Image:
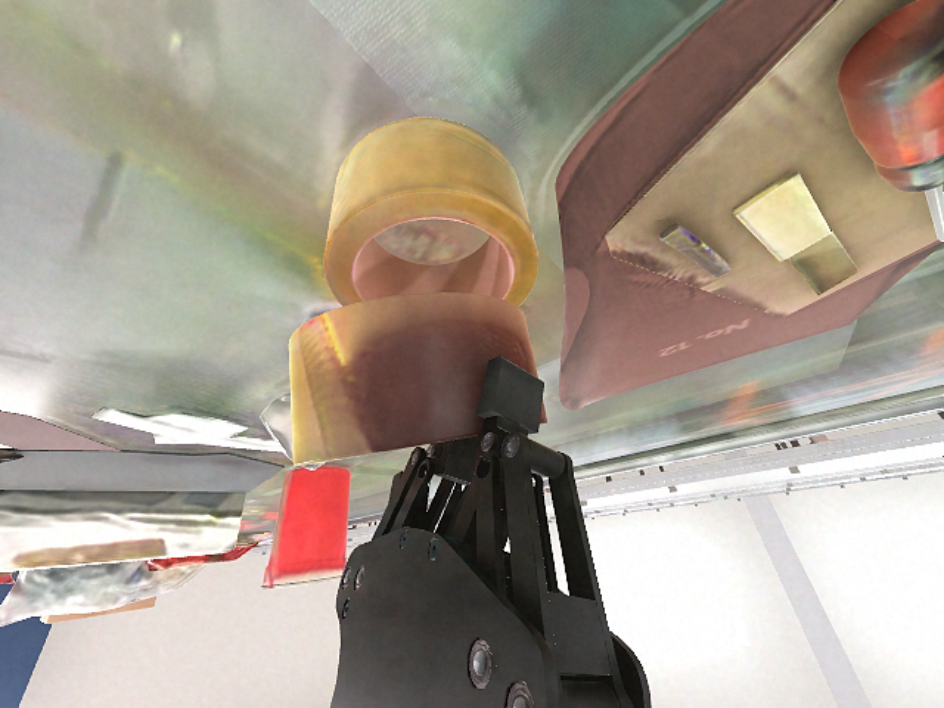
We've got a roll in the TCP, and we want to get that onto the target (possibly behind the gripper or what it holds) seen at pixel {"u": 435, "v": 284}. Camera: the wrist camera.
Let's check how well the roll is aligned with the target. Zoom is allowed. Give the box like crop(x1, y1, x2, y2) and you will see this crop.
crop(100, 0, 610, 510)
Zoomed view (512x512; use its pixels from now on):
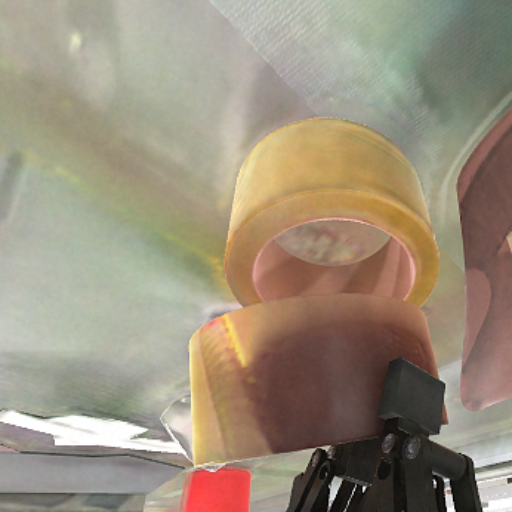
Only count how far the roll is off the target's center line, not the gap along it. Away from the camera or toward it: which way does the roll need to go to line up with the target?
away
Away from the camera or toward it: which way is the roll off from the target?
toward
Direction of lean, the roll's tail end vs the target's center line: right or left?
Right
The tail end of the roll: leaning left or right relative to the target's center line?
Right
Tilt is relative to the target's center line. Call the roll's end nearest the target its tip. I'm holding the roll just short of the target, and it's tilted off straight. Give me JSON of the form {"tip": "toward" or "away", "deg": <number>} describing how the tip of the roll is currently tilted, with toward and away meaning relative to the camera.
{"tip": "toward", "deg": 15}
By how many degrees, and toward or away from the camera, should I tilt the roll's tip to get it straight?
15 degrees, away from the camera.
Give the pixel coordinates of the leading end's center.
(315, 341)
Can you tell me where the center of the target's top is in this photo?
(336, 285)
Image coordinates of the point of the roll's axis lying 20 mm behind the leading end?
(321, 385)
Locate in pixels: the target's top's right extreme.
(437, 284)
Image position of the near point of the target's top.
(336, 188)
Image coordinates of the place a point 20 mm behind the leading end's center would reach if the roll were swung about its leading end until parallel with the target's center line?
(316, 382)
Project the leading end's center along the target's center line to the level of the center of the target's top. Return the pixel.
(314, 279)
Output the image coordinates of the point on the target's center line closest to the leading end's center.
(340, 346)
